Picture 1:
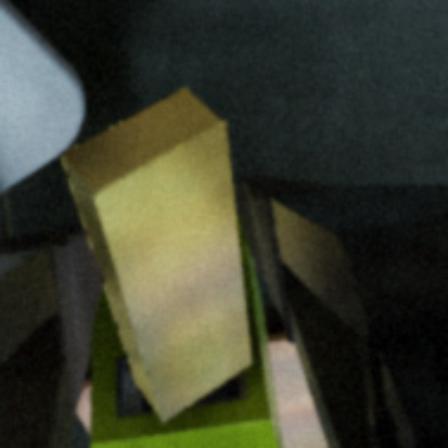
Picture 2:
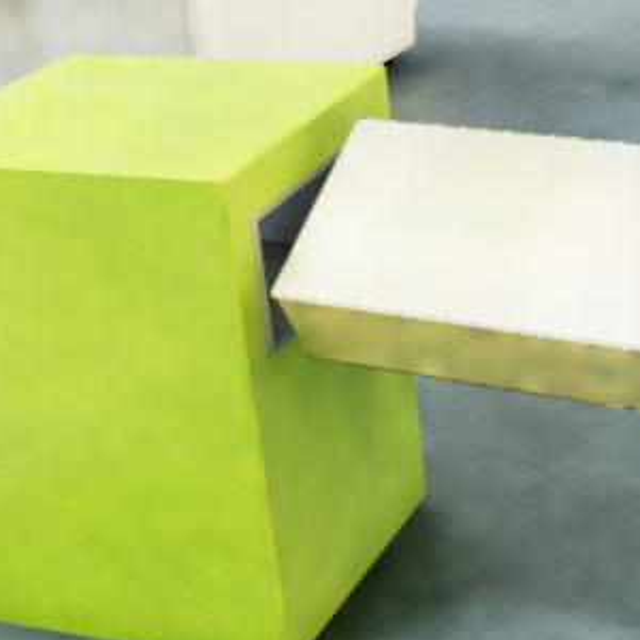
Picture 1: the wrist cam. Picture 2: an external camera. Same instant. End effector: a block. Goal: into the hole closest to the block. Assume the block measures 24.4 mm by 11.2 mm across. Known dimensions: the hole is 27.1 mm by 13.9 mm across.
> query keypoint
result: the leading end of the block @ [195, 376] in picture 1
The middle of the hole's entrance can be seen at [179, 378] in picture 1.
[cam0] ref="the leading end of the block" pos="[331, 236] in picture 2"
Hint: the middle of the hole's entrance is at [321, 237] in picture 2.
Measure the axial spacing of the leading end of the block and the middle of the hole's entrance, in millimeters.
3.4 mm
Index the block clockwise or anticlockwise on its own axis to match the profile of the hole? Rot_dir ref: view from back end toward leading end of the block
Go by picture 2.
Clockwise
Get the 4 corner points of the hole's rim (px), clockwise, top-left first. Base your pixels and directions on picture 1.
[122, 360], [234, 343], [240, 397], [123, 414]
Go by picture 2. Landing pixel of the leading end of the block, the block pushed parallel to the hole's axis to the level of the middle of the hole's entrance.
[303, 234]
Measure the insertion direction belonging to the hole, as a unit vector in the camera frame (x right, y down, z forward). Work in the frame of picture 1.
[0.20, 0.63, 0.75]
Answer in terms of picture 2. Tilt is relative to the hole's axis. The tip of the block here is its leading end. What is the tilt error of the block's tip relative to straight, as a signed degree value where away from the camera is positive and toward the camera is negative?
+4°
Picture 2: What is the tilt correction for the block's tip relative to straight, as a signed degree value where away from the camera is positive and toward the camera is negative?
-4°
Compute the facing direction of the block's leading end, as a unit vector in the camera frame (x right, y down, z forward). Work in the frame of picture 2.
[-0.90, -0.16, 0.40]
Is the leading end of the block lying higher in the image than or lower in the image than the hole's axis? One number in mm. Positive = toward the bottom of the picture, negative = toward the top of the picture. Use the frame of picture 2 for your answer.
-0.2
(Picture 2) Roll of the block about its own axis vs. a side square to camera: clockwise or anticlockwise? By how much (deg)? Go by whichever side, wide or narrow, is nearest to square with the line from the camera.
Clockwise, 36°
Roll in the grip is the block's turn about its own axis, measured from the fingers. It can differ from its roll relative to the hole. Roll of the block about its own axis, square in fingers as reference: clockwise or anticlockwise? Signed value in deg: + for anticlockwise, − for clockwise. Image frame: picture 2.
28
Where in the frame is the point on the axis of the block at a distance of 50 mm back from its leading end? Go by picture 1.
[165, 240]
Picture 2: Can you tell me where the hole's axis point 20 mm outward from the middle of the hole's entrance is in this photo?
[491, 250]
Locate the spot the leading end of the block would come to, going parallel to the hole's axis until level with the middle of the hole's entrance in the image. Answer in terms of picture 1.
[197, 383]
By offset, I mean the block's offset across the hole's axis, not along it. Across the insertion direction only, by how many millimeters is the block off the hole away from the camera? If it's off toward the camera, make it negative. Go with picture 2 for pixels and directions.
-4.6 mm
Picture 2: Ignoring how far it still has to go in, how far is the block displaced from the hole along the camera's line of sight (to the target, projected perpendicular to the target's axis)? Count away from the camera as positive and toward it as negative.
-4.6 mm
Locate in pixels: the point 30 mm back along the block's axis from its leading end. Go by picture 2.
[593, 269]
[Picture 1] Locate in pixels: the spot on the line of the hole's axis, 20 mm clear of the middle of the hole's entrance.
[161, 334]
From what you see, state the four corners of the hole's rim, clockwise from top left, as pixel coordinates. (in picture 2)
[257, 221], [364, 138], [376, 251], [274, 345]
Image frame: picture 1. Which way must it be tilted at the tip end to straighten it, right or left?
right
